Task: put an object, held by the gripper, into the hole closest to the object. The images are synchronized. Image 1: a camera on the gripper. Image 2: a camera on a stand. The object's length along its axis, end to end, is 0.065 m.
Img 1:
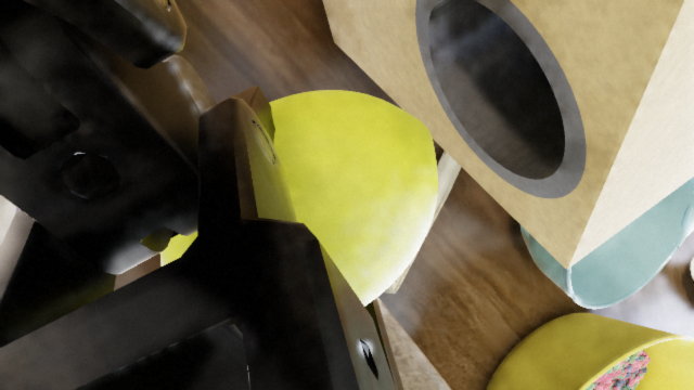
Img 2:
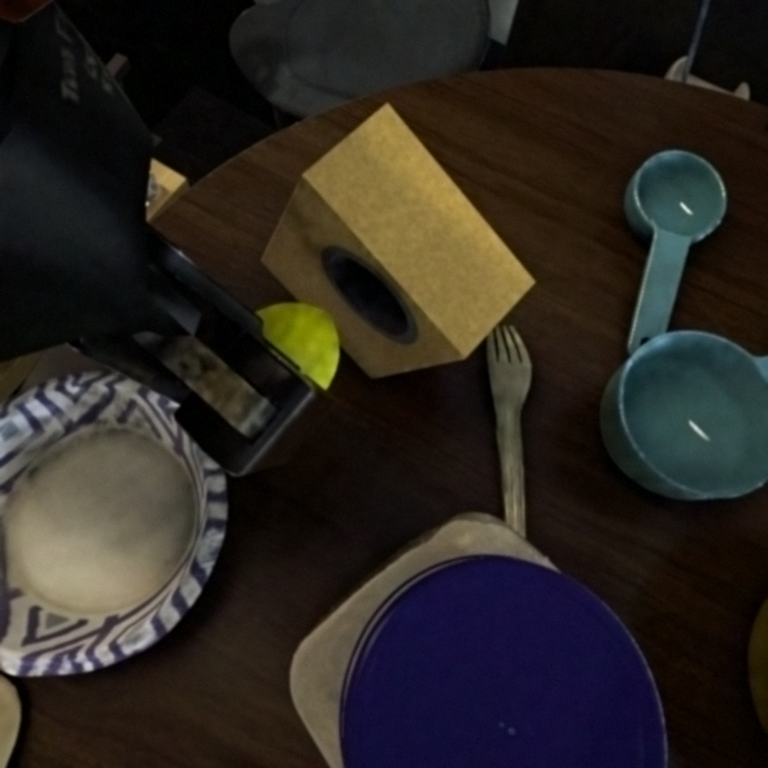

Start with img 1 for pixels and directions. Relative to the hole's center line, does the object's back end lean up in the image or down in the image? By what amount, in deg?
0.0°
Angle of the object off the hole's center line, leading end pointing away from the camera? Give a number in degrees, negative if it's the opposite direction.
-1.2
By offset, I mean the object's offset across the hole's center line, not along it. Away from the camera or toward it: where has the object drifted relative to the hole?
Toward it
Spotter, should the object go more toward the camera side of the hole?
No
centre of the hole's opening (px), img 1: [488, 93]
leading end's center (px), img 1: [427, 130]
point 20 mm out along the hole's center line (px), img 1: [421, 137]
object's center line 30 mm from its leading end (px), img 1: [311, 205]
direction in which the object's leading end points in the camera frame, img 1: [0.83, -0.54, 0.12]
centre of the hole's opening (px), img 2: [368, 297]
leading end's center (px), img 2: [328, 313]
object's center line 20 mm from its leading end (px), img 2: [296, 345]
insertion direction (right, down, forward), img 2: [0.66, -0.69, 0.28]
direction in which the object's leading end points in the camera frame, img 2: [0.66, -0.71, 0.26]
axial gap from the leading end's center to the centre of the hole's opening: 20.8 mm
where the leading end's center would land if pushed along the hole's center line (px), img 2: [360, 283]
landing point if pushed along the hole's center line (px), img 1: [502, 81]
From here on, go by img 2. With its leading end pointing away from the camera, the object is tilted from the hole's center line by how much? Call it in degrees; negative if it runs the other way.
-0.7
